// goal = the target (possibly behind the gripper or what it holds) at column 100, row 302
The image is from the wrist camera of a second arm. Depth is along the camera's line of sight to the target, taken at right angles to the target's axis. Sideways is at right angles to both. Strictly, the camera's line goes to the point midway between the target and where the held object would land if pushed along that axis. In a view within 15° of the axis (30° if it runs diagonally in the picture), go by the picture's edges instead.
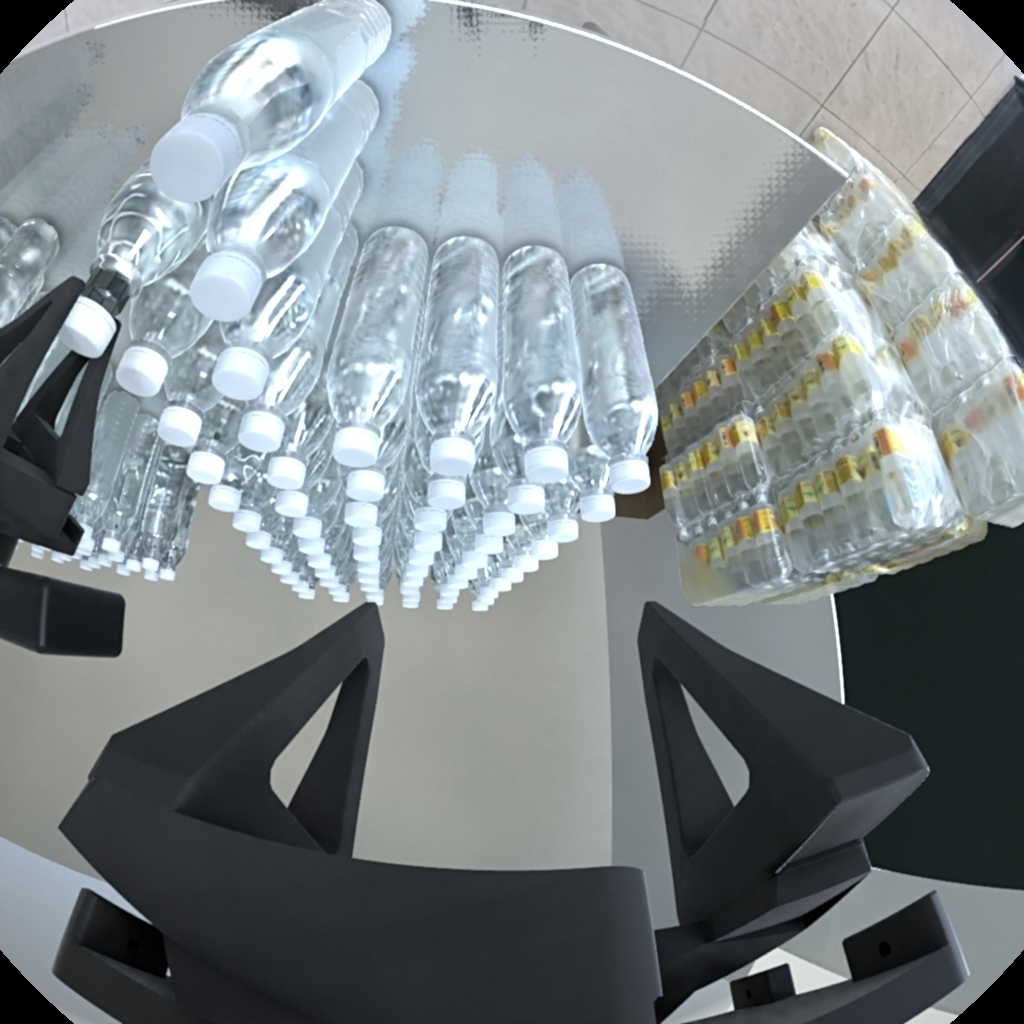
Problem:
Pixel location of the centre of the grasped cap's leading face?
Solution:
[92, 314]

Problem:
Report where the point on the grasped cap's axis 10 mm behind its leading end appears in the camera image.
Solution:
[80, 333]

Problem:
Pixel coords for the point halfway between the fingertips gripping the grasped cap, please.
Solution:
[98, 299]

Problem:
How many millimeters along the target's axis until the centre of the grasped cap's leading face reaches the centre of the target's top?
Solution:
6.6 mm

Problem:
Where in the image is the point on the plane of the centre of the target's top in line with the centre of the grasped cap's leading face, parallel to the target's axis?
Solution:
[98, 303]

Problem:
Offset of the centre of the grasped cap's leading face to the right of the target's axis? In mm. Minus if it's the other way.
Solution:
-0.4

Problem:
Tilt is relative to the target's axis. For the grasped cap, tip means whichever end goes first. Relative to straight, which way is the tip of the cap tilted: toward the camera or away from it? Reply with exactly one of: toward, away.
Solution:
toward

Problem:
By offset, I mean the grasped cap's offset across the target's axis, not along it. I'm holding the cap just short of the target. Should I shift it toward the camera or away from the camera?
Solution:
I should shift it toward the camera.

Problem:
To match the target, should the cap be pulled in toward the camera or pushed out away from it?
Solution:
Pulled in

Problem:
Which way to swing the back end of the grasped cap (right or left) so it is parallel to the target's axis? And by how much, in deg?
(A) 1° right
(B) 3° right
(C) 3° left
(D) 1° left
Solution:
B

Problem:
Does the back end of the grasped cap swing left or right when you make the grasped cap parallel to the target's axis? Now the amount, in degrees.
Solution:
3° right

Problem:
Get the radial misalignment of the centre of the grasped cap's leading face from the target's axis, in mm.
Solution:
1.6
